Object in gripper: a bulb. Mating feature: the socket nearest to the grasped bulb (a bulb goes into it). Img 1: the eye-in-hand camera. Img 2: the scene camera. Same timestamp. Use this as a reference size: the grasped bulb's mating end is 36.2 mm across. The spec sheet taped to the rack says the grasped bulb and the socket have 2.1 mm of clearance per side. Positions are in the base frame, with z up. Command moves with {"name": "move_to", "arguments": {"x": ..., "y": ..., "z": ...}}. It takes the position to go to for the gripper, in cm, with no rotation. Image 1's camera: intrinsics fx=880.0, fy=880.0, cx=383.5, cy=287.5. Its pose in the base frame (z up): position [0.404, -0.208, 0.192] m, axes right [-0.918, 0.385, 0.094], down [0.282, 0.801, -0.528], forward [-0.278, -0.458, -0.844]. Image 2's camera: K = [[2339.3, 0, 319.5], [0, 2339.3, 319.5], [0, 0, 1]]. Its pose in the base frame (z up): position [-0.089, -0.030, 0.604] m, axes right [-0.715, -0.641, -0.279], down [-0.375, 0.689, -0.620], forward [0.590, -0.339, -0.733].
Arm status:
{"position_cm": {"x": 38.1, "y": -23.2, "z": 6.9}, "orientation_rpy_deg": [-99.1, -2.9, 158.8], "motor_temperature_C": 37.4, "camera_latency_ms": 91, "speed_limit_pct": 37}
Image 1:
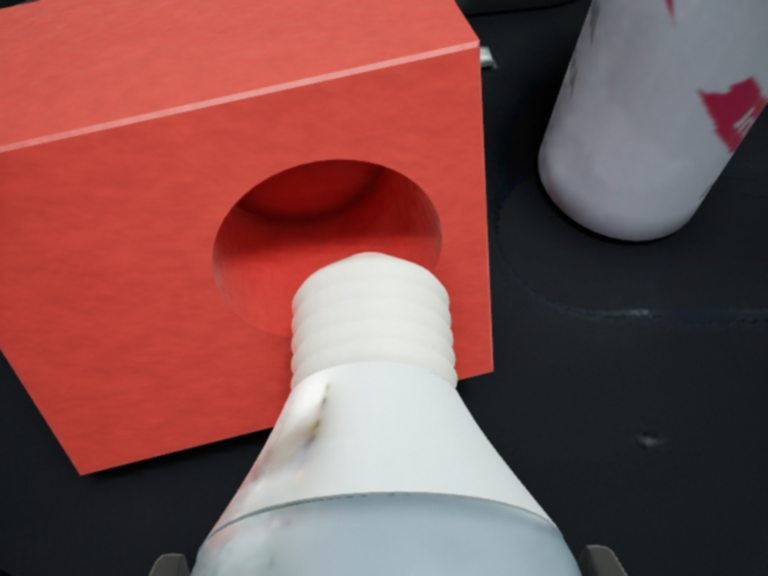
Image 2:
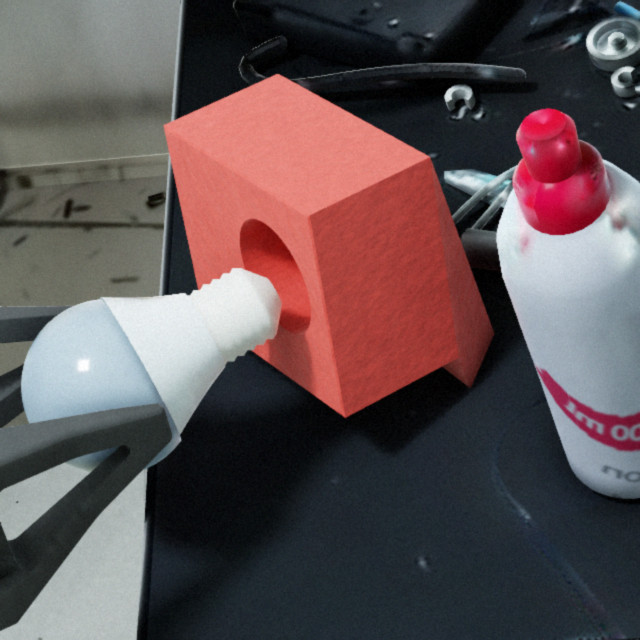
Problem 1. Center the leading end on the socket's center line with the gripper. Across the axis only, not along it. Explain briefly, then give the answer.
Now at {"x": 38.1, "y": -23.2, "z": 6.9}
Move by {"x": 0.6, "y": -0.1, "z": 0.0}
x: 38.1 + 0.6 = 38.7
y: -23.2 - 0.1 = -23.3
z: 6.9 + 0.0 = 6.9
Answer: {"name": "move_to", "arguments": {"x": 38.7, "y": -23.3, "z": 6.9}}

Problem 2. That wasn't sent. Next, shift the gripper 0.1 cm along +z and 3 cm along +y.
{"name": "move_to", "arguments": {"x": 38.1, "y": -20.2, "z": 7.0}}

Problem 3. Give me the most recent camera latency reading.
91 ms
